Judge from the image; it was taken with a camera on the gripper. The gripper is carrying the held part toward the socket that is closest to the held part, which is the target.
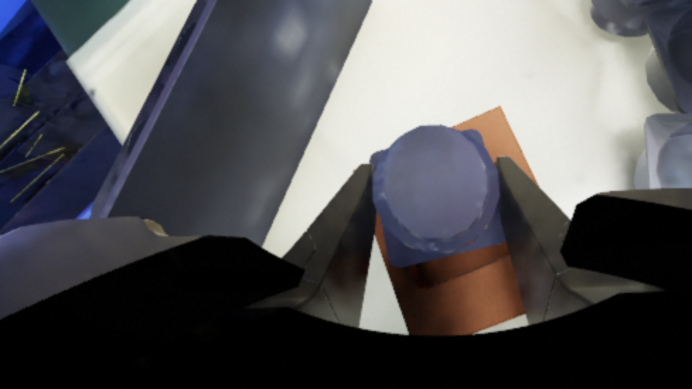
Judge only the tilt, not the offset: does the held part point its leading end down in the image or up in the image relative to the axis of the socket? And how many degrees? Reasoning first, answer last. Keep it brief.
Leading end at (436, 196)
20 mm back along its center line: (435, 185)
If it were straight, that would be at (427, 189)
The difference has a component of 3.7 px up in the image
At about 3.16 px/mm, that's 3.7 / 3.16 = 1.2 mm
Its tail end leans asin(1.2 / 20) = 3° that way, so its leading end points down in the image
Answer: down, 3°
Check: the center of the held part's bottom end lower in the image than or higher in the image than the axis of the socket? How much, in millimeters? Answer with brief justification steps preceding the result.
Leading end at (436, 196), socket at (450, 214)
Gap along the axis ≈ 6.0 mm
Pushed straight in, it lands at (439, 198)
Its miss has a component of 16.1 px up in the image
Scale that way ≈ 2.66 px/mm
Offset = 16.1 / 2.66 = 6.1 mm
Answer: higher, 6.1 mm
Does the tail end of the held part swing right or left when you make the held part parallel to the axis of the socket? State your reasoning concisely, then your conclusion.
Leading end at (436, 196)
20 mm back along its center line: (435, 185)
If it were straight, that would be at (427, 189)
The difference has a component of 8.1 px right
At about 3.14 px/mm, that's 8.1 / 3.14 = 2.6 mm
Its tail end leans asin(2.6 / 20) = 7° that way, so its leading end points left
Answer: left
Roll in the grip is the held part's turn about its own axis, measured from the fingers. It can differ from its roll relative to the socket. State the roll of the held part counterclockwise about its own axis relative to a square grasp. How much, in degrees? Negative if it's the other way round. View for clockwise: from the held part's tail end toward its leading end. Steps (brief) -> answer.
Across its leading end, its midline runs from (379, 210) to (494, 182)
Square in the fingers, that would run from (378, 199) to (496, 193)
So it's rolled about 11° counterclockwise
Answer: 11
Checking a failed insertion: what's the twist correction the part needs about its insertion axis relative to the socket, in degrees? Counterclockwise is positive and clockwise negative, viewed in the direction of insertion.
8°
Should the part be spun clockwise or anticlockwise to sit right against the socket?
anticlockwise
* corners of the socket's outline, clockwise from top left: (378, 183), (481, 139), (530, 247), (418, 292)
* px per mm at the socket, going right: 2.7
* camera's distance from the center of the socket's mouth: 14.5 cm
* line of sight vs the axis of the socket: 8°
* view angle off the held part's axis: 10°
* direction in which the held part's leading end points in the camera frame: [0.06, 0.26, 0.96]
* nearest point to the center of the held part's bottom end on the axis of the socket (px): (448, 212)
